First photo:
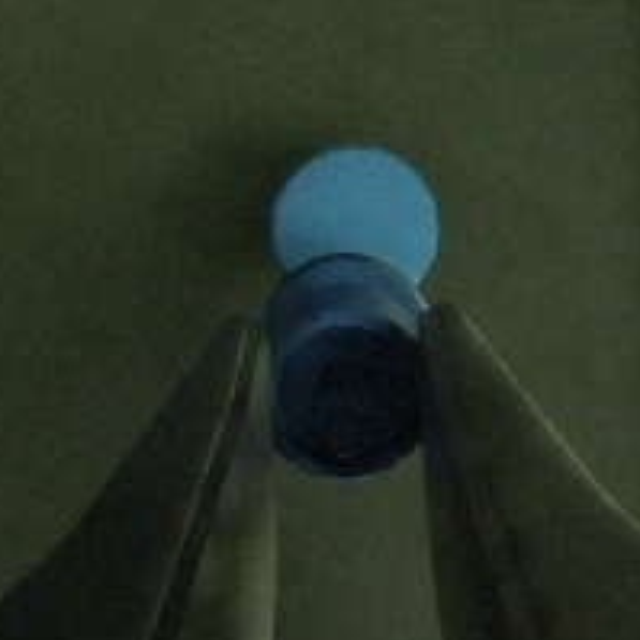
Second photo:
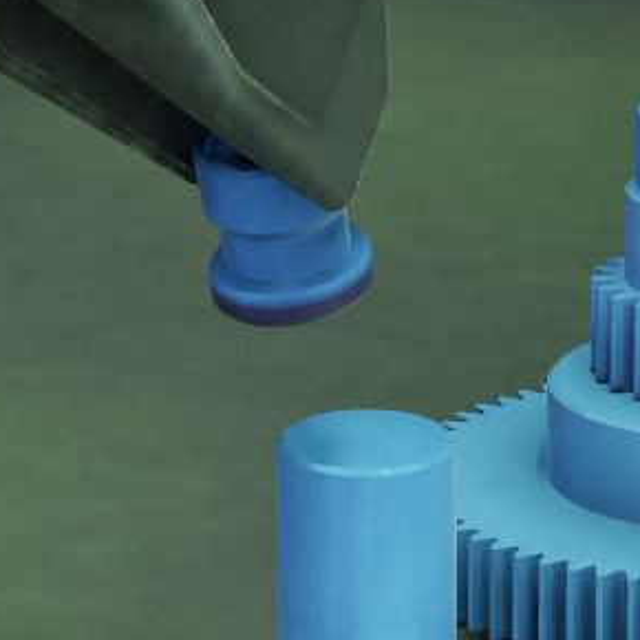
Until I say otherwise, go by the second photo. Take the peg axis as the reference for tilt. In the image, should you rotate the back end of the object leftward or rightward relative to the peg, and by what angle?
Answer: Rightward, 8°
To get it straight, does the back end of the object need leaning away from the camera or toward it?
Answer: Away from the camera
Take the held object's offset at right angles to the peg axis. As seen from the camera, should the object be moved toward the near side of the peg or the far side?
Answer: far
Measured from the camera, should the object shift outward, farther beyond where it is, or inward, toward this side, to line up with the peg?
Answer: Outward
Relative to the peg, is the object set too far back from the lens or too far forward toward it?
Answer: Too far forward toward the lens, 6.0 mm.
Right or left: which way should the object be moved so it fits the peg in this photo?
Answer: right
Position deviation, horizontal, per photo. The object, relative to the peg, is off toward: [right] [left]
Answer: Left
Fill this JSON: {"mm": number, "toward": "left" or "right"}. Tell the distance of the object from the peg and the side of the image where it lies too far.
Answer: {"mm": 6.3, "toward": "left"}
